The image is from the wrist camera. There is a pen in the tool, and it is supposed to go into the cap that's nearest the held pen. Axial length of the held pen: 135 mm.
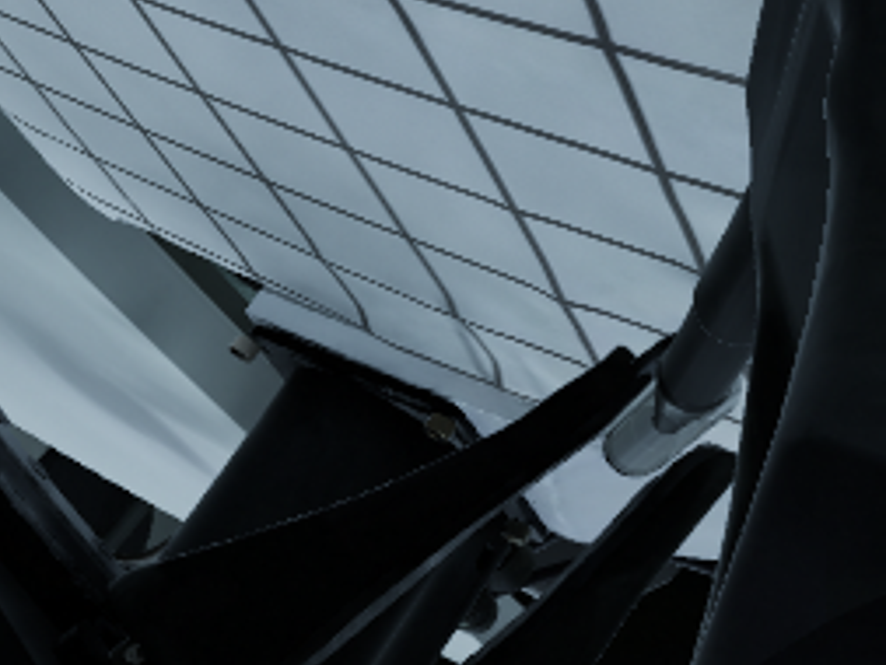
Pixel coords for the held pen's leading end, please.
(667, 421)

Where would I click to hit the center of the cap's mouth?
(703, 383)

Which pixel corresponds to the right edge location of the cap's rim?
(739, 381)

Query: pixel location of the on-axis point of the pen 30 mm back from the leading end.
(723, 328)

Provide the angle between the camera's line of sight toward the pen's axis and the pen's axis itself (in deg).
22°

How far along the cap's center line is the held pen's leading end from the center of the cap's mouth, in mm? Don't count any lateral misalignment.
4.3 mm

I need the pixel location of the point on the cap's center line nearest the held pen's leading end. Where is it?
(711, 375)

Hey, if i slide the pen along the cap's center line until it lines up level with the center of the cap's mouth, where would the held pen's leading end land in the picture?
(659, 428)

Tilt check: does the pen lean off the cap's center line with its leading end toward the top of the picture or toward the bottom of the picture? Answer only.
down

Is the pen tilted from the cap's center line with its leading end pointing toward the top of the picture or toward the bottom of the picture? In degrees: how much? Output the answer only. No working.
down, 7°

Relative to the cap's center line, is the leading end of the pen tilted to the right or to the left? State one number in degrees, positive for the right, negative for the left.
0

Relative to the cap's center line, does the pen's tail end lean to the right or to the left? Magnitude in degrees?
0°

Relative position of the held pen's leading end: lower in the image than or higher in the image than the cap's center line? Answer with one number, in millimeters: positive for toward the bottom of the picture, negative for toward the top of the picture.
5.3

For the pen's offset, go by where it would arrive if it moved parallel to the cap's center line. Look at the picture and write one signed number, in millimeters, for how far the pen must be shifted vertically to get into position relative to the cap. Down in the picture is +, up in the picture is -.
-5.3 mm

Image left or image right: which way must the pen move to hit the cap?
Image right
